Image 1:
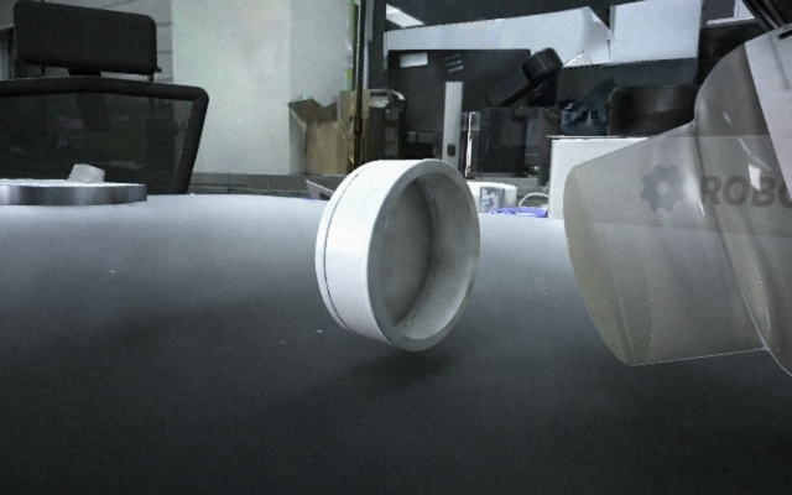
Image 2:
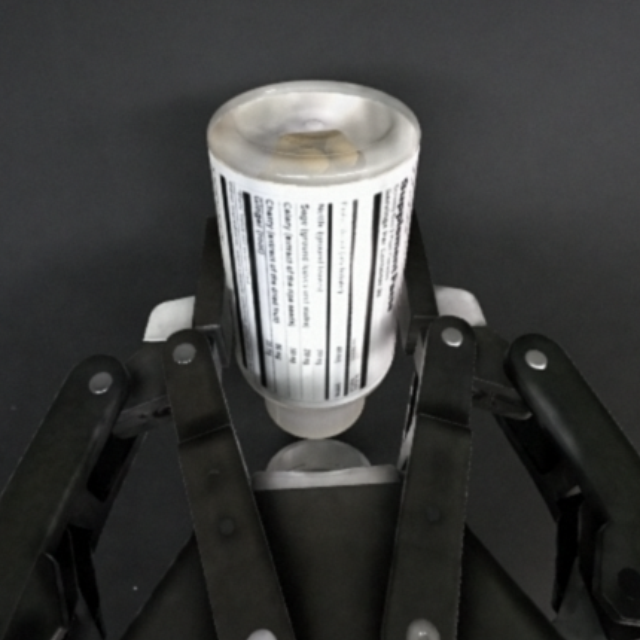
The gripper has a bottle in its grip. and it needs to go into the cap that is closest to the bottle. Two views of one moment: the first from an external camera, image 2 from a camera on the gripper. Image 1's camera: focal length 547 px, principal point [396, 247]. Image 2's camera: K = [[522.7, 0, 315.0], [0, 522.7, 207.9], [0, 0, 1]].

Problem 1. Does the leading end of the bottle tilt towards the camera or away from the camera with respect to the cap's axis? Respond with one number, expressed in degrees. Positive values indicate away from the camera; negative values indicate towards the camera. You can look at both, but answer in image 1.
2.7
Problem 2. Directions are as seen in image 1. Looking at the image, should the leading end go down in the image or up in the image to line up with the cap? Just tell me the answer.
Down
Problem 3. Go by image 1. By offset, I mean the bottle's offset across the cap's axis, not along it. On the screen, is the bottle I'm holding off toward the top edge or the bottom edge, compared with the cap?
top
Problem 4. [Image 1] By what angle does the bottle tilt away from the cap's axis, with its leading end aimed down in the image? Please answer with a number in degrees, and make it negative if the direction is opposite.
21.0
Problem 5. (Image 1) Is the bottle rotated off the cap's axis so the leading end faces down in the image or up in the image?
Down
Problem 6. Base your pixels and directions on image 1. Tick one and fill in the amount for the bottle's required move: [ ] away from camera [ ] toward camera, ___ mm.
Toward camera, 1 mm
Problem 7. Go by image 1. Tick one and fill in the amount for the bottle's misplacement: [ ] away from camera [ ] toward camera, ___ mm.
Away from camera, 1 mm
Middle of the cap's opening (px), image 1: [431, 256]
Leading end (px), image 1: [611, 261]
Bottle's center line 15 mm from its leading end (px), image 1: [707, 237]
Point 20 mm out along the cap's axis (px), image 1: [519, 268]
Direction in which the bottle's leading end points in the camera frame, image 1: [-0.74, 0.26, 0.61]
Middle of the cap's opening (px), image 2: [319, 473]
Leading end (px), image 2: [314, 392]
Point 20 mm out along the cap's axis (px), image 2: [319, 426]
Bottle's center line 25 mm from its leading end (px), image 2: [314, 343]
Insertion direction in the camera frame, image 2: [0.00, 0.97, 0.23]
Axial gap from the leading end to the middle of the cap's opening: 36 mm
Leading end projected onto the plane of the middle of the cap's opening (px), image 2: [315, 480]
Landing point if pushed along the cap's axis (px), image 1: [436, 240]
